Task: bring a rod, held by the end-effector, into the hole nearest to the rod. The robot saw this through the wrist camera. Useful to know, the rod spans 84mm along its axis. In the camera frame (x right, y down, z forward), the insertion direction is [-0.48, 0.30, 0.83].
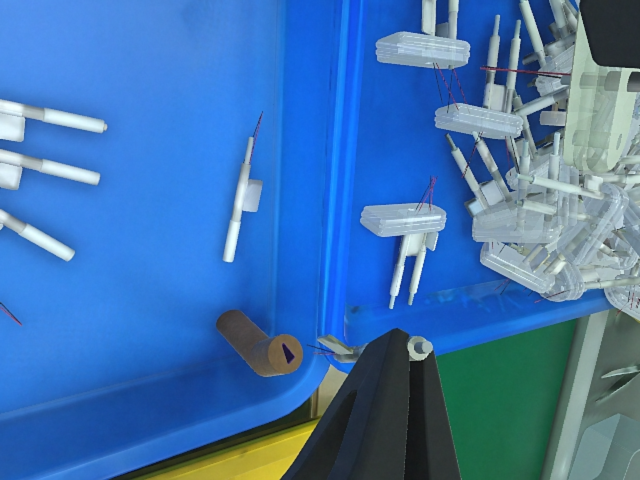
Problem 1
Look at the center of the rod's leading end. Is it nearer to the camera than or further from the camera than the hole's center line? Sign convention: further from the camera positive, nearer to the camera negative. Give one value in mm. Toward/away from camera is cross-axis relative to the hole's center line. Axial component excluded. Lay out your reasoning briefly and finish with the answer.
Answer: Leading end at (309, 349), hole at (285, 353)
Gap along the axis ≈ 26.7 mm
Pushed straight in, it lands at (279, 356)
Its miss has a component of 6.5 px nearer to the camera
Scale that way ≈ 2.22 px/mm
Offset = 6.5 / 2.22 = 2.9 mm
Answer: -2.9
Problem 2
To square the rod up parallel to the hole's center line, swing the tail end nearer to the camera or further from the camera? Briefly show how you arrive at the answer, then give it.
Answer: Leading end at (309, 349)
50 mm back along its center line: (359, 340)
If it were straight, that would be at (393, 330)
The difference has a component of 33.0 px nearer to the camera
At about 2.99 px/mm, that's 33.0 / 2.99 = 11.0 mm
Its tail end leans asin(11.0 / 50) = 13° that way, so its leading end points further from the camera
Answer: further
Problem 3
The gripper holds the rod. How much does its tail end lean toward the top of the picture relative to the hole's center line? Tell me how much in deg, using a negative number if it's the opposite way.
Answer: -1
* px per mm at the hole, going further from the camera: 2.2
